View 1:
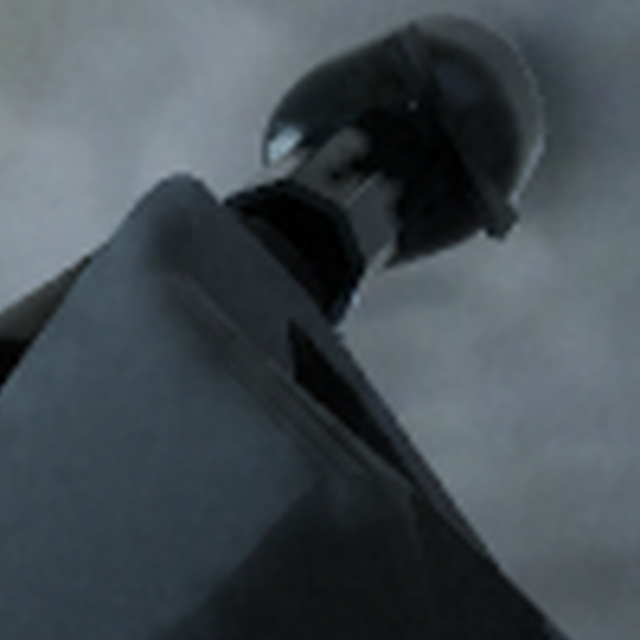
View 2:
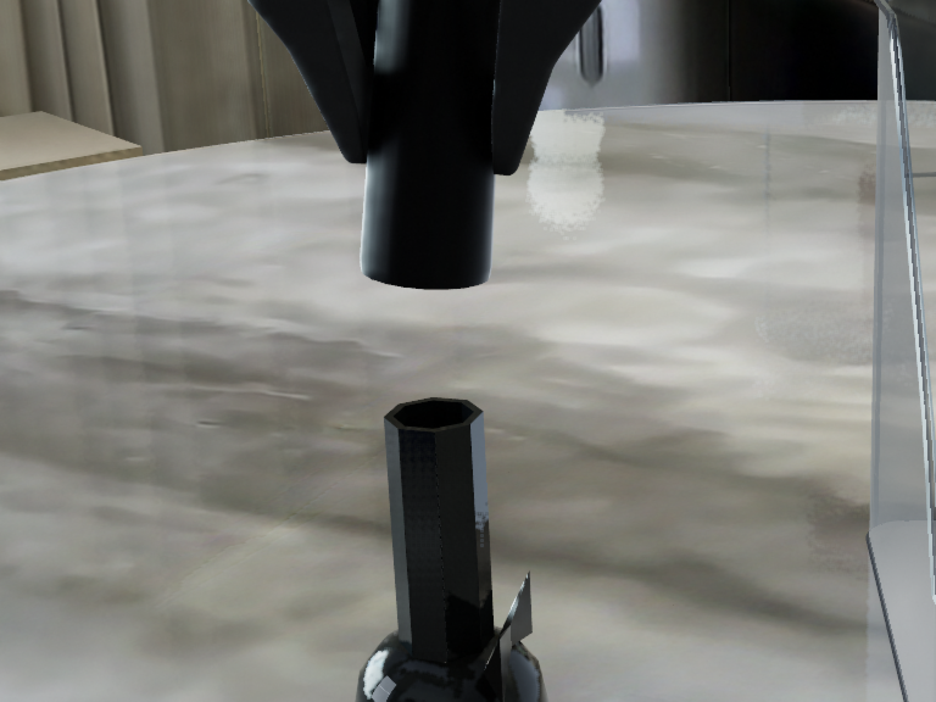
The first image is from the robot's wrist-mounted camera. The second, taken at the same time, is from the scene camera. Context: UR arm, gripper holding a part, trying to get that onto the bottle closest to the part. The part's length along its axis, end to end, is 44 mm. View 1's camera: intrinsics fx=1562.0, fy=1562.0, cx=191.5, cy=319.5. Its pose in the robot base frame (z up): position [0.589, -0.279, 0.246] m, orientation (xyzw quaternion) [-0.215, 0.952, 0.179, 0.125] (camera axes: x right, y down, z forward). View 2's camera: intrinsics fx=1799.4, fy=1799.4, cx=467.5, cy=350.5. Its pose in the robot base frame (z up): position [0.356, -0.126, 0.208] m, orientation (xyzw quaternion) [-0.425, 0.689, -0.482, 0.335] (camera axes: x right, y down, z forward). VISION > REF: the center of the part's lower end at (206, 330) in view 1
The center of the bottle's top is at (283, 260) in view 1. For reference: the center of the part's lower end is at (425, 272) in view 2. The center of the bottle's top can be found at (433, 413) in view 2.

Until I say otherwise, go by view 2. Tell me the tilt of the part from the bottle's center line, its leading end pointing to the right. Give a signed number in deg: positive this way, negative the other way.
-6
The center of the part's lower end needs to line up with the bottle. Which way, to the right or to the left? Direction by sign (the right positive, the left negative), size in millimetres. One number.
-0.1
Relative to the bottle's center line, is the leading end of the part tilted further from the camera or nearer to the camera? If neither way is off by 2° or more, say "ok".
ok
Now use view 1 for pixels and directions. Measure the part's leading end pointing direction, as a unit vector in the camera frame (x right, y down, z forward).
[0.24, -0.21, 0.95]
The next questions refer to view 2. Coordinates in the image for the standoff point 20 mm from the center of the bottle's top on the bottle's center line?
(426, 294)
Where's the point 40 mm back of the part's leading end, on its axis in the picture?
(439, 15)
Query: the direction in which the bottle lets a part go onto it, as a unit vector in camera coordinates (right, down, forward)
[0.05, 0.95, 0.31]
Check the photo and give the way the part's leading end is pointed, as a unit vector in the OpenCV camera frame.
[-0.06, 0.95, 0.30]
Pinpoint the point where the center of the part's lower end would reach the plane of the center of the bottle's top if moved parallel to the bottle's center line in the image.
(434, 413)
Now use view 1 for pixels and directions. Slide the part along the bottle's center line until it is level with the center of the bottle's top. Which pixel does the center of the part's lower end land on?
(282, 257)
